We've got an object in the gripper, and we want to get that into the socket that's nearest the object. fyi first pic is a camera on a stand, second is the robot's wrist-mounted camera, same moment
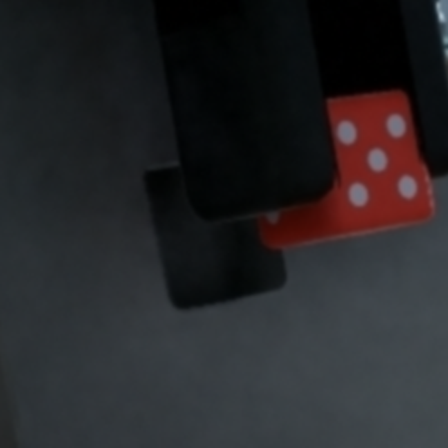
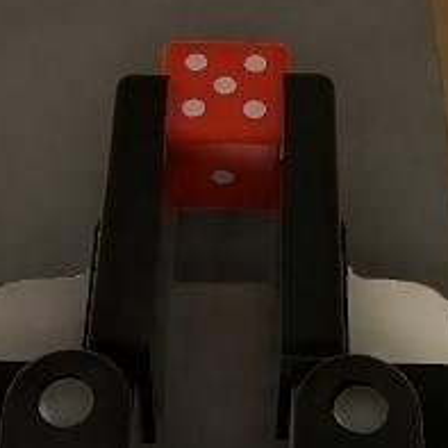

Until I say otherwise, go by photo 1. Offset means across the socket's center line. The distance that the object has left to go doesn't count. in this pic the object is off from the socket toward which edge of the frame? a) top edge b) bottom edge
a

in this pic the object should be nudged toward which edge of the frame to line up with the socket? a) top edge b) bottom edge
b

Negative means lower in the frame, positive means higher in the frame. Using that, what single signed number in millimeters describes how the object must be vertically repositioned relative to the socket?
-3 mm
